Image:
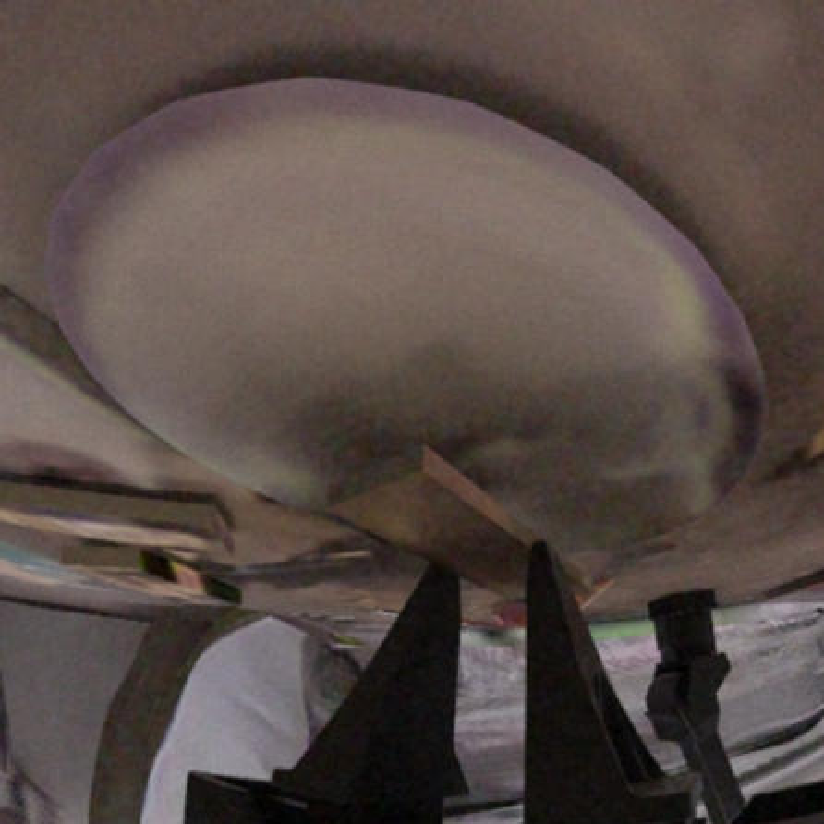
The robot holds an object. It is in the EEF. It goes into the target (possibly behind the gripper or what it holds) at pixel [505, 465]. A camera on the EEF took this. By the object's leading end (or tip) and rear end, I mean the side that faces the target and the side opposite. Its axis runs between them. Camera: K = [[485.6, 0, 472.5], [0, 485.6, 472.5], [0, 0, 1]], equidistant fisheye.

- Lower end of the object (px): (491, 546)
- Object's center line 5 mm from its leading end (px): (491, 563)
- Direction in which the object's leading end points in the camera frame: [-0.02, -0.89, 0.46]
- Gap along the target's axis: 2.08 cm
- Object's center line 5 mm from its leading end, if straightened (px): (492, 563)

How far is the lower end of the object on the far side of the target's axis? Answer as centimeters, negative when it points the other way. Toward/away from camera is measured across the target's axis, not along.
+1.01

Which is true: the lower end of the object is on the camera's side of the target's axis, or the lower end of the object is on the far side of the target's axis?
Far side

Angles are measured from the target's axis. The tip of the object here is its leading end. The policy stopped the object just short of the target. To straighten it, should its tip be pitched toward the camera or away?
Its tip should be pitched toward the camera.

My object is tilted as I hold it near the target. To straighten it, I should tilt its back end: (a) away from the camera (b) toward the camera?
a

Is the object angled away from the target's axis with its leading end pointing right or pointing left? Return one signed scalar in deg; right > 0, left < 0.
+1.5

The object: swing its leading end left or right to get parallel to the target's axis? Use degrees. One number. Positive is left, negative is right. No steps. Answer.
+1.5
